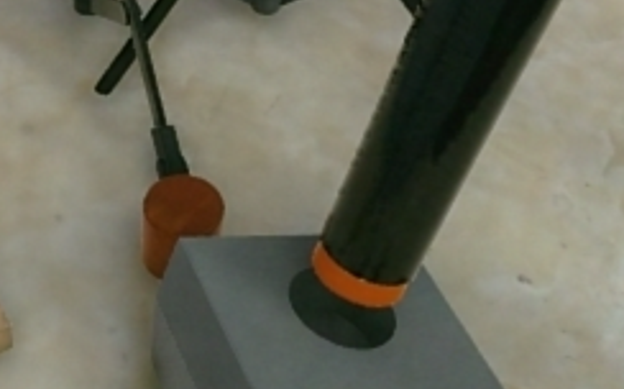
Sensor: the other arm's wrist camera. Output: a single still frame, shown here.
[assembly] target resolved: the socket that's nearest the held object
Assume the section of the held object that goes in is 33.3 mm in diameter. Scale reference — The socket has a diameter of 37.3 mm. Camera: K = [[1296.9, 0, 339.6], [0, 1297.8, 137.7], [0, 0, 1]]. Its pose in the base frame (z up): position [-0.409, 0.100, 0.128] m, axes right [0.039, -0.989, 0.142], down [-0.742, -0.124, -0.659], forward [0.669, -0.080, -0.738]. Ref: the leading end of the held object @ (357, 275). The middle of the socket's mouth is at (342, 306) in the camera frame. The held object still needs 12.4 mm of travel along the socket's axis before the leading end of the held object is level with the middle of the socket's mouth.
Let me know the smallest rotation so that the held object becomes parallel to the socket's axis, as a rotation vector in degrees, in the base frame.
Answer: [0, -4, -1]

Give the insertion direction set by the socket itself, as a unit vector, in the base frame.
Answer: [-0.24, 0.21, -0.95]

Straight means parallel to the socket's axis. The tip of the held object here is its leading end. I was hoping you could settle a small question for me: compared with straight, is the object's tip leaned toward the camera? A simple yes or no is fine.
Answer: Yes

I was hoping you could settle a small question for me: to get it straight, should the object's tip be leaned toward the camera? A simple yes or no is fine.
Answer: No

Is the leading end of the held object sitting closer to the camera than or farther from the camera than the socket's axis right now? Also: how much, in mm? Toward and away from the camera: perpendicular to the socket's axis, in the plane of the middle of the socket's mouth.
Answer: farther, 2 mm

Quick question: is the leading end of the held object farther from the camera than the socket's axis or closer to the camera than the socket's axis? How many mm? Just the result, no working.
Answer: farther, 2 mm

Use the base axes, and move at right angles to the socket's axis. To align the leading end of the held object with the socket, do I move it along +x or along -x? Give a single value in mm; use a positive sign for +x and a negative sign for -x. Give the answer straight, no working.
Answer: -2

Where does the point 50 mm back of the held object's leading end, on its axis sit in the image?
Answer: (417, 149)

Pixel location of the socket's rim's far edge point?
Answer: (358, 275)

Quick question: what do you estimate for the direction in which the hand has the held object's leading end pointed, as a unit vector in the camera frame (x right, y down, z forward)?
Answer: [-0.36, 0.81, 0.47]

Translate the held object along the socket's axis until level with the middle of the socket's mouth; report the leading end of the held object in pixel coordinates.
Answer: (343, 303)

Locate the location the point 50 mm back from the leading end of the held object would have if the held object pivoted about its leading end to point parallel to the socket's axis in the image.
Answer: (418, 155)
